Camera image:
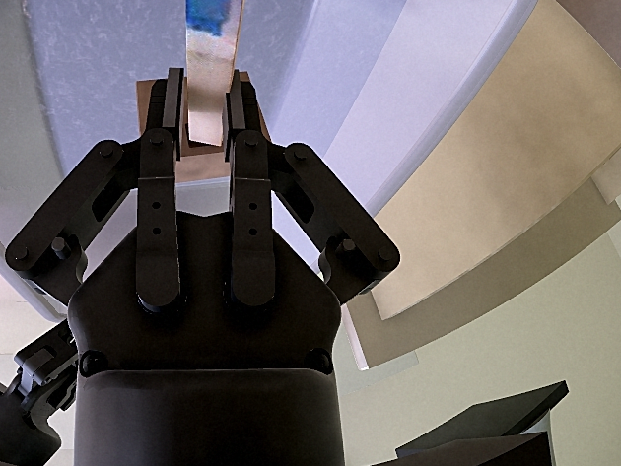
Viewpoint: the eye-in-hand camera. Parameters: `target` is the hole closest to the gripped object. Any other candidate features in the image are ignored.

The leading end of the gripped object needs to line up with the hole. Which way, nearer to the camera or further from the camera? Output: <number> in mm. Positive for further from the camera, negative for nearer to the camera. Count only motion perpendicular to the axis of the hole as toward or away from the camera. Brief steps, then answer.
Leading end at x=207, y=133, hole at x=207, y=133
Gap along the axis ≈ 2.9 mm
Pushed straight in, it lands at x=206, y=137
Its miss has a component of 4.0 px nearer to the camera
Scale that way ≈ 1.39 px/mm
Offset = 4.0 / 1.39 = 2.9 mm
So: 2.9
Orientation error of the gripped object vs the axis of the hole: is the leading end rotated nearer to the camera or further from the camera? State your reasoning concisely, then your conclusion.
Leading end at x=207, y=133
50 mm back along its center line: x=210, y=87
If it were straight, that would be at x=211, y=66
The difference has a component of 18.7 px nearer to the camera
At about 1.51 px/mm, that's 18.7 / 1.51 = 12.4 mm
Its back end leans asin(12.4 / 50) = 14° that way, so its leading end points further from the camera
So: further
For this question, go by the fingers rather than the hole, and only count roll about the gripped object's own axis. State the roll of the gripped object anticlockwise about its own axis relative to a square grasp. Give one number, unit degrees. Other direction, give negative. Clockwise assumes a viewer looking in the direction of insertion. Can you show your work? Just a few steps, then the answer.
Across its leading end, its midline runs from x=191, y=130 to x=223, y=137
Square in the fingers, that would run from x=190, y=133 to x=223, y=134
So it's rolled about 11° clockwise
So: -11
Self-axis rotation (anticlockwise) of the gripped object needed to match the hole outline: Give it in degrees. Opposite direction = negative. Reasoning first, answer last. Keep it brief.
Across its leading end, its midline runs from x=191, y=130 to x=223, y=137
Matched to the hole, that would run from x=191, y=136 to x=223, y=131
So it's rolled about 21° clockwise
So: 21
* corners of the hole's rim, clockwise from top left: x=184, y=123, x=224, y=119, x=230, y=143, x=189, y=147
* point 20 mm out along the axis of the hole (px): x=208, y=109
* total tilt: 14°
